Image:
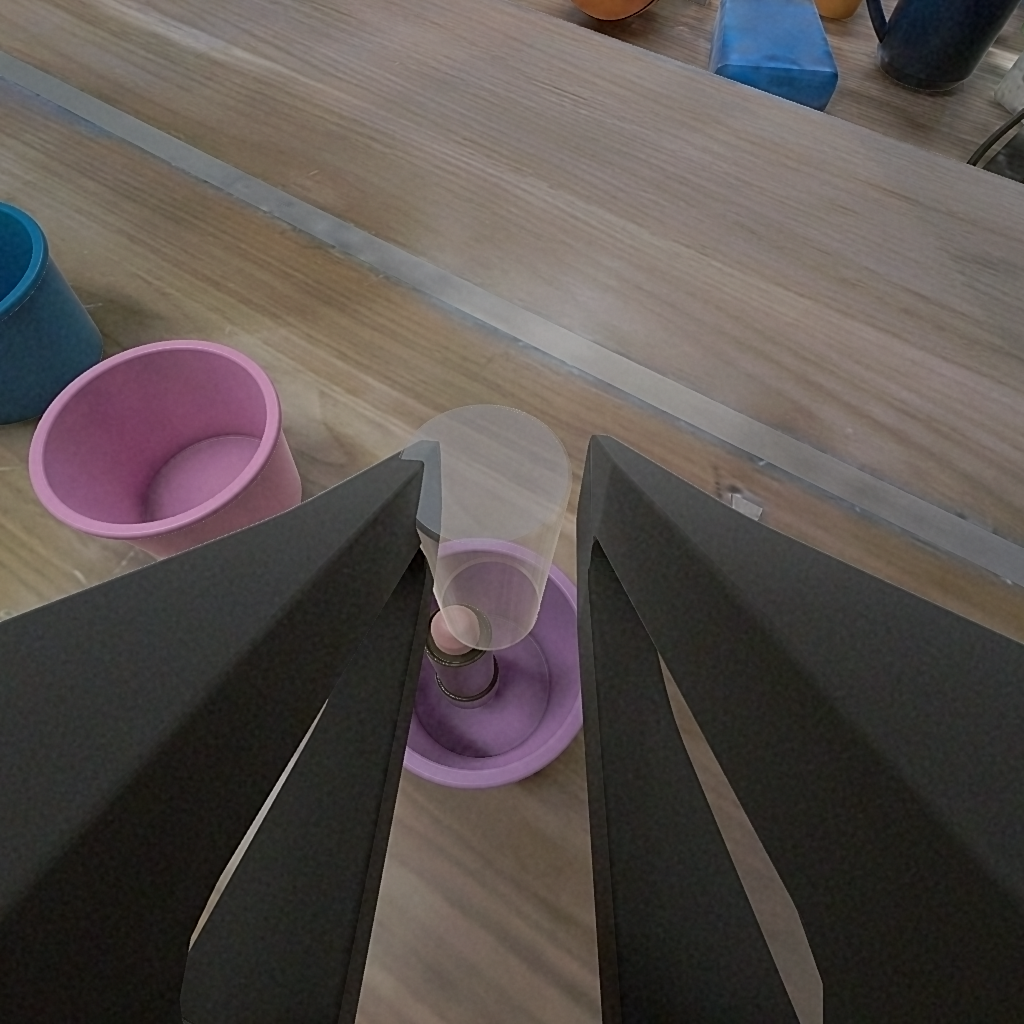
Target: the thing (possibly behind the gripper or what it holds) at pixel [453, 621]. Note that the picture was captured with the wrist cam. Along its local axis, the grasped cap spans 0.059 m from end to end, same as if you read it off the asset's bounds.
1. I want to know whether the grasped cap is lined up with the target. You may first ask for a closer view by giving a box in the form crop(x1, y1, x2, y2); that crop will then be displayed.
crop(370, 510, 550, 690)
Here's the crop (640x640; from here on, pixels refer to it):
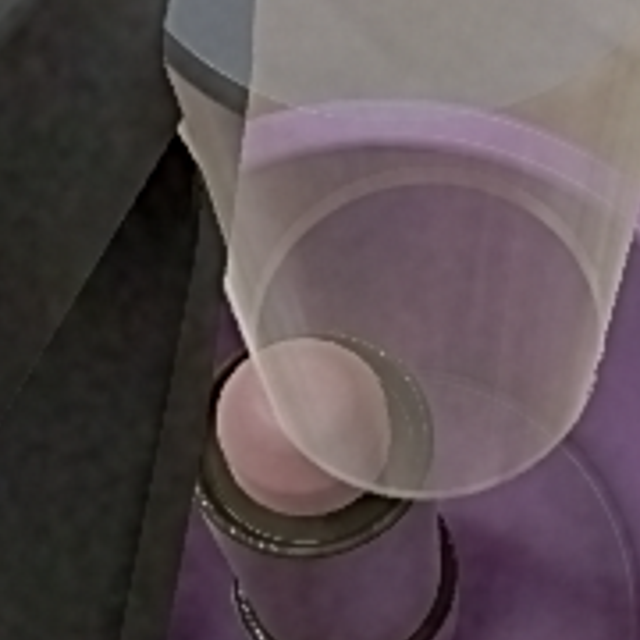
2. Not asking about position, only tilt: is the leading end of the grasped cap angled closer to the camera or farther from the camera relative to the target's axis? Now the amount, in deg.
farther, 3°
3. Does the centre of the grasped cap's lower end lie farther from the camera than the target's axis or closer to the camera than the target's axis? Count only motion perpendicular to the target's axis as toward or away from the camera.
farther
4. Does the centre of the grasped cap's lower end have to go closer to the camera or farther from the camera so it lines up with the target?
closer
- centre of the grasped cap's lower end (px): x=428, y=335
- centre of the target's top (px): x=296, y=396
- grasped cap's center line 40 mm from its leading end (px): x=430, y=82
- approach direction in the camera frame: [-0.03, 0.45, 0.89]
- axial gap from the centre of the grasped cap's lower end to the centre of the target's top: 4 mm
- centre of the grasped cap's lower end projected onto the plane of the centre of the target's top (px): x=428, y=356
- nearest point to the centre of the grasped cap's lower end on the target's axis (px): x=292, y=376
